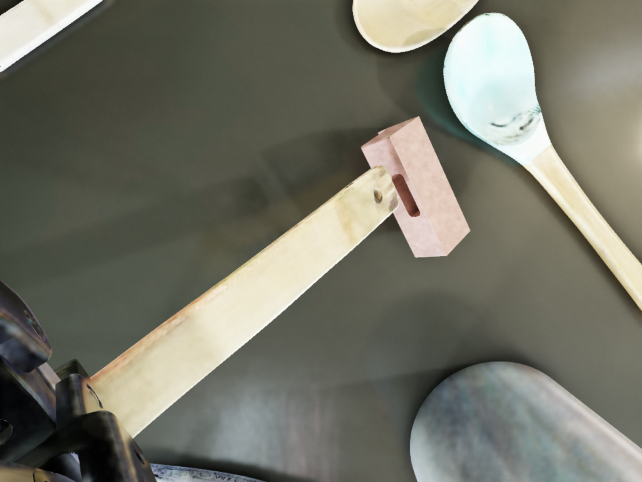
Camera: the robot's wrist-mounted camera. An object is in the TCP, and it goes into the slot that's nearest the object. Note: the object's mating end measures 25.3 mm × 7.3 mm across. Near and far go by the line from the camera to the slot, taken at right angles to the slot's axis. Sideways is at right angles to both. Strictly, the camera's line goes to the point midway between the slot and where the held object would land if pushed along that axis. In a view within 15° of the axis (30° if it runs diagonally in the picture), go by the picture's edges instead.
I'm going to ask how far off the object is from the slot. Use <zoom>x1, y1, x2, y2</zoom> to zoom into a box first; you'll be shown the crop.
<zoom>210, 90, 460, 340</zoom>
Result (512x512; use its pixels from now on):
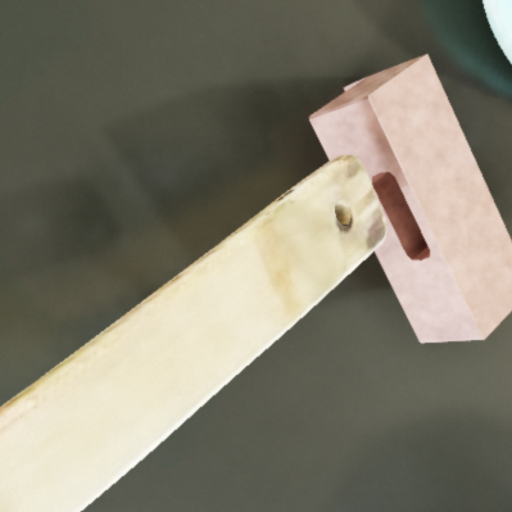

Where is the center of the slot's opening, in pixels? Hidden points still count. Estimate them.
(400, 217)

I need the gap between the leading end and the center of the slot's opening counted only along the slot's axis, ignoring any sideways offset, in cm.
0.92 cm

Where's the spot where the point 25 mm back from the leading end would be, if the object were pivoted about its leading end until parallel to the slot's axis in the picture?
(307, 242)

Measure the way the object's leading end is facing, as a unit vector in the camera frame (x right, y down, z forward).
[0.58, -0.47, 0.67]

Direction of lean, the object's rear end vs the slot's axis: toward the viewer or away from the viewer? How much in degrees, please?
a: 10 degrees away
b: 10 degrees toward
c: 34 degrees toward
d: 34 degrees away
b

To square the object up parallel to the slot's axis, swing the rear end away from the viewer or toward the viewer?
Away

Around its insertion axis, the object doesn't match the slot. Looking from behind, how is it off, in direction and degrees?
Clockwise by 3°

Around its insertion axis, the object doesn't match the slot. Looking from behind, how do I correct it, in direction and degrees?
Counter-clockwise by 3°

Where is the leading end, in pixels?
(368, 193)

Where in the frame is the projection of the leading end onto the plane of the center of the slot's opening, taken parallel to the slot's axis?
(388, 177)

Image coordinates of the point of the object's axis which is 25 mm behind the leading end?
(317, 234)

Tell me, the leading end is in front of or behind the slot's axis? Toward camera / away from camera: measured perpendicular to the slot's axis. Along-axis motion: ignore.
In front

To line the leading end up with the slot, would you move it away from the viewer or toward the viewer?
Away
